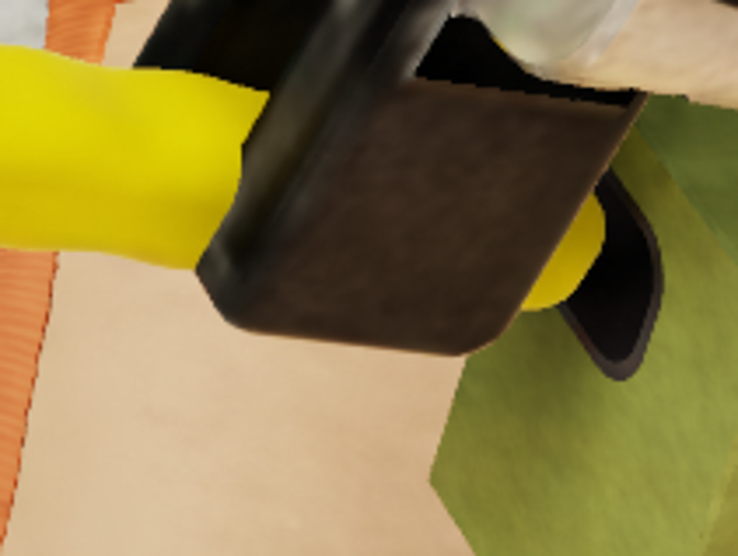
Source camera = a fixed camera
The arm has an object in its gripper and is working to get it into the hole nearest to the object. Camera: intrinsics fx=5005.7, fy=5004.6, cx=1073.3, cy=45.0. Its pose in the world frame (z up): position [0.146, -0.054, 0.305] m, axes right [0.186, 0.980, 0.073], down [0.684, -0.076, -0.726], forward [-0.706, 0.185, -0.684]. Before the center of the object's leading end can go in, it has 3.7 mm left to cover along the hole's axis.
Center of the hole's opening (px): (602, 265)
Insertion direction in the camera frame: [0.81, -0.10, 0.58]
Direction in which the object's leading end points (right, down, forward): [0.69, 0.14, 0.71]
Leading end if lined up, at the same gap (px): (554, 272)
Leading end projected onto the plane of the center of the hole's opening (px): (618, 219)
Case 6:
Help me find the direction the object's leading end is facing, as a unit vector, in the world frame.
[-0.28, 0.80, -0.53]
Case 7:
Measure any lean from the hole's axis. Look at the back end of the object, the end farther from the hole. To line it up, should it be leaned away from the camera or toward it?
Away
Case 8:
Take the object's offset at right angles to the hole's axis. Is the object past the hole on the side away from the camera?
No
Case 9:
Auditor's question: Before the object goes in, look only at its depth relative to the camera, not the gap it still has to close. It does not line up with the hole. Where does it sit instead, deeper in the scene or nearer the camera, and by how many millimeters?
Nearer the camera, 3 mm
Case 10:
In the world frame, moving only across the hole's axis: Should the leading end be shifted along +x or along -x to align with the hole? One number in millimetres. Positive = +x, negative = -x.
0
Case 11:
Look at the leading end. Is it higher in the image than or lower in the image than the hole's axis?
Higher
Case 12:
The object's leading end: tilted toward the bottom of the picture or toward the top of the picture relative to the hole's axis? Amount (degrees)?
Down, 12°
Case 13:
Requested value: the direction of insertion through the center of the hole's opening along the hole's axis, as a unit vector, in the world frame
[-0.33, 0.91, -0.27]
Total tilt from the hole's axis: 17°
